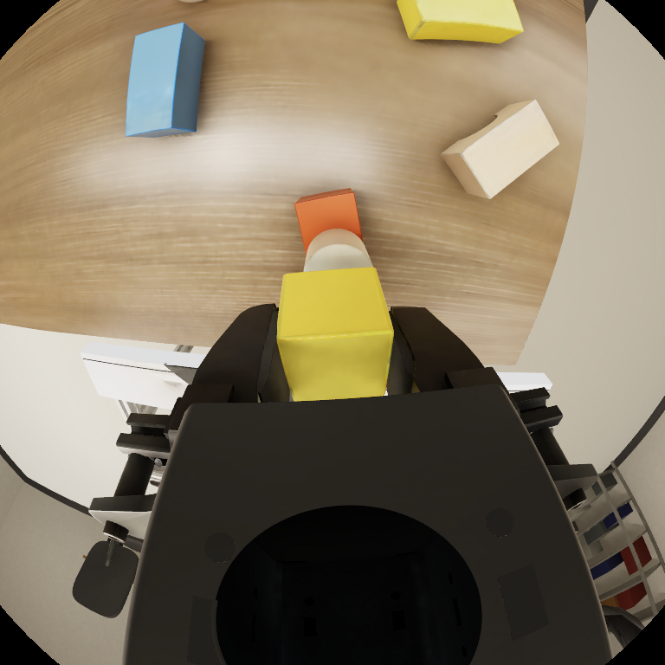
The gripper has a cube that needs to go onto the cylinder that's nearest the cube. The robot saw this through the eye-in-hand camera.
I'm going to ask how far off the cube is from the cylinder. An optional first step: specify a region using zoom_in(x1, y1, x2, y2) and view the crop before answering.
zoom_in(220, 190, 420, 390)
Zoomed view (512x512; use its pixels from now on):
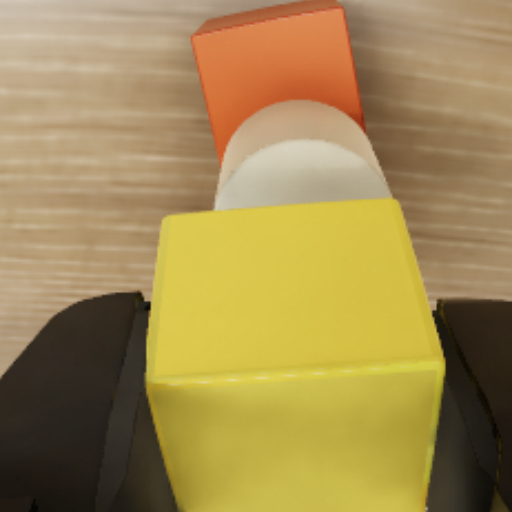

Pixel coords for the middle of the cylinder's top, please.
(304, 229)

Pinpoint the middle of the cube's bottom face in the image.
(286, 294)

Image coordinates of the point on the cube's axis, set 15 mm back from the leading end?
(292, 374)

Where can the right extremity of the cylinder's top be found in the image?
(398, 225)

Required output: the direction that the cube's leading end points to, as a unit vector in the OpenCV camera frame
[-0.05, -0.71, 0.71]

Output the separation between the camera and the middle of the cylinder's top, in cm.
12.1 cm

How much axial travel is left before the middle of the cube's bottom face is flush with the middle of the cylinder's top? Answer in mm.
21.6 mm

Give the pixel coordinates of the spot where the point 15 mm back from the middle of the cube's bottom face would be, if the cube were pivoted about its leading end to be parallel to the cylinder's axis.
(288, 351)

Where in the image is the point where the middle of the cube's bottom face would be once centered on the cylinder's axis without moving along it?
(309, 289)

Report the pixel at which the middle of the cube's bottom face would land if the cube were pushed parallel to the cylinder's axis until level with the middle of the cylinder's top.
(285, 234)

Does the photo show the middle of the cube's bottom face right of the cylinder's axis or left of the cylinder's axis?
left

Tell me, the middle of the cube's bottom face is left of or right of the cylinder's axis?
left

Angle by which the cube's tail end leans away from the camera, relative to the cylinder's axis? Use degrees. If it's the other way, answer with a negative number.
13

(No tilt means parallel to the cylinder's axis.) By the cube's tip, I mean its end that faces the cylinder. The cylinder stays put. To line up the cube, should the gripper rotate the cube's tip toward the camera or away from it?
Rotate the tip 13° away from the camera.

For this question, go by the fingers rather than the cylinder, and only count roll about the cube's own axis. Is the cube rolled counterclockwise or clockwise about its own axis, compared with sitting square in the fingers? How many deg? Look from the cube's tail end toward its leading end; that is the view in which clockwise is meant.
1° counterclockwise
